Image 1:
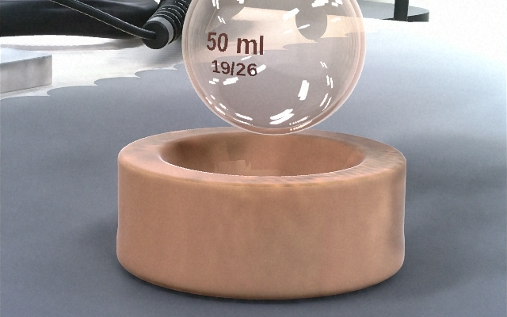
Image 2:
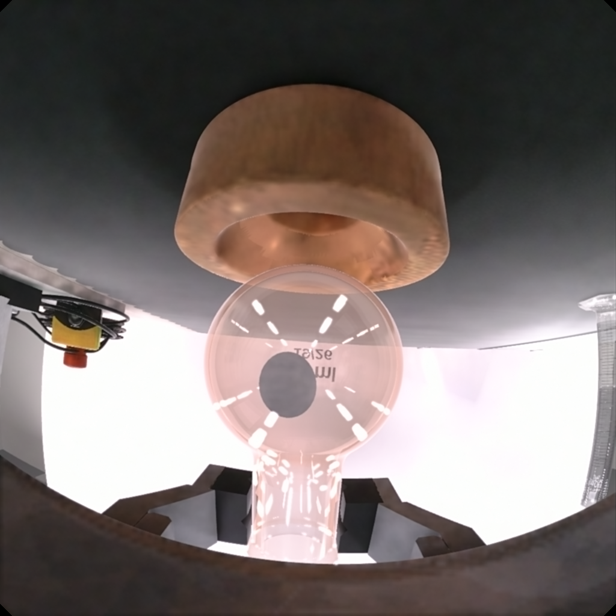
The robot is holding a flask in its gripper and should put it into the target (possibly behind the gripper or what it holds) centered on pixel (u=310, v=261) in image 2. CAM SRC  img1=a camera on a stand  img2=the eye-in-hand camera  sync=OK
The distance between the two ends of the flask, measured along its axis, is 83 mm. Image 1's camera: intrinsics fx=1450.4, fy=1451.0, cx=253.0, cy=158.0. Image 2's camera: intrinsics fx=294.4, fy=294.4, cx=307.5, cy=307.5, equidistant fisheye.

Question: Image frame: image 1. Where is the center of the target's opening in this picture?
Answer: [262, 152]
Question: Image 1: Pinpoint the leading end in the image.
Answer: [273, 132]
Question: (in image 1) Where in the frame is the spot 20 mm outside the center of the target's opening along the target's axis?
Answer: [263, 80]
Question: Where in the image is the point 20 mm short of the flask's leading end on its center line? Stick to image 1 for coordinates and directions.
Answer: [273, 61]
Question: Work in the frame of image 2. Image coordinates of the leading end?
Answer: [308, 269]
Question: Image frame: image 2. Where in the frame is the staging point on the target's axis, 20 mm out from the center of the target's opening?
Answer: [306, 329]
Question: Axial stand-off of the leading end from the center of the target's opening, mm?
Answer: 4.5 mm
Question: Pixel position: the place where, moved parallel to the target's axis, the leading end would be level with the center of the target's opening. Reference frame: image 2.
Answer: [309, 253]
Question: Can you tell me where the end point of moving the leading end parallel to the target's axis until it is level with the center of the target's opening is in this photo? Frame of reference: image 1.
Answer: [273, 148]
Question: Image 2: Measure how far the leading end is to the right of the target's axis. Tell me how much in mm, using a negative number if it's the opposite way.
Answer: -0.4
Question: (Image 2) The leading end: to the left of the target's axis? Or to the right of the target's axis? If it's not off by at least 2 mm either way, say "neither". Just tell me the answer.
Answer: neither
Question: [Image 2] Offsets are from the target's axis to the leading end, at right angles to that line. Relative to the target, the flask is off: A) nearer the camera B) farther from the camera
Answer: A
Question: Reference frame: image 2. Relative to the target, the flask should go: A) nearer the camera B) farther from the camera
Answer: B
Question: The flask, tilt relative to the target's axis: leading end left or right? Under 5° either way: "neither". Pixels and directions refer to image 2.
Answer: neither
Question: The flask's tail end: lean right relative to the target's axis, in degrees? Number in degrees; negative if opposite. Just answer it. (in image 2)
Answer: 0
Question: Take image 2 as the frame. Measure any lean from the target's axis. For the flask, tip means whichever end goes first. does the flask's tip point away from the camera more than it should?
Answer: no
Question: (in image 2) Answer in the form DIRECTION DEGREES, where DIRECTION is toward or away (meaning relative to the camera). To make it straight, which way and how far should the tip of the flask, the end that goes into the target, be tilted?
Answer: away 2
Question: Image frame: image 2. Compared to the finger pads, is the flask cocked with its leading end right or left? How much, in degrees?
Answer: 1° left
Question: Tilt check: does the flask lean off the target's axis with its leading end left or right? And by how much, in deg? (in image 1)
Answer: 1° right
